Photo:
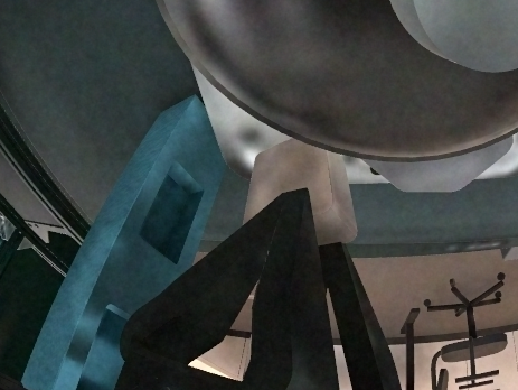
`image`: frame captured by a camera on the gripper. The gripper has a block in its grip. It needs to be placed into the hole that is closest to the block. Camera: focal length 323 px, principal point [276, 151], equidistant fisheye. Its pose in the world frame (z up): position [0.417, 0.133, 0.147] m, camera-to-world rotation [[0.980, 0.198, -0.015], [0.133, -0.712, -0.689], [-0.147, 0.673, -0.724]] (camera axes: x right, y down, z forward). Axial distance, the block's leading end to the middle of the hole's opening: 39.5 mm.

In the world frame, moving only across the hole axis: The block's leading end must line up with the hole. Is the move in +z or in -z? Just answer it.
+z
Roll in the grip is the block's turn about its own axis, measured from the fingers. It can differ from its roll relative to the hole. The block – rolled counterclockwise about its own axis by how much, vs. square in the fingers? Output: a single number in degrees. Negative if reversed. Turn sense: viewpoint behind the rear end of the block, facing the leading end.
1
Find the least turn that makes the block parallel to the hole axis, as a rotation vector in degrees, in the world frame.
[1, -2, -3]
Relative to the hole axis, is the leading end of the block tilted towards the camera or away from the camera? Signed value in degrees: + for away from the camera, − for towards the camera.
0
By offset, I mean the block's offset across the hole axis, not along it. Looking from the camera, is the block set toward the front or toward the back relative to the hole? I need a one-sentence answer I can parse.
It is set toward the back.
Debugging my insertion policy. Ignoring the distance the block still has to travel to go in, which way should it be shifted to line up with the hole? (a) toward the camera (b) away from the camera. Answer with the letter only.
a
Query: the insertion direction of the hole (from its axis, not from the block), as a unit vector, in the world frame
[-0.79, -0.62, 0.00]
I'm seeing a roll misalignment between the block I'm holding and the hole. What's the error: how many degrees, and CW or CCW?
2° CCW
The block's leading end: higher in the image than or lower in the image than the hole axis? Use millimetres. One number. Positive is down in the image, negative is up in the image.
6.6
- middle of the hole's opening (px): [174, 210]
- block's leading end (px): [262, 203]
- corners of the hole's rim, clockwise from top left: [174, 158], [204, 190], [176, 265], [137, 234]
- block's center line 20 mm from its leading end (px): [303, 189]
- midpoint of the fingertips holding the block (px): [315, 211]
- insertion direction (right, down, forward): [-0.85, 0.29, 0.44]
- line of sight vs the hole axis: 44 degrees
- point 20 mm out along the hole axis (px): [206, 201]
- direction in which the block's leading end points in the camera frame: [-0.83, 0.34, 0.43]
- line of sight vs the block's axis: 59 degrees
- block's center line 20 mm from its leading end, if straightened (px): [304, 192]
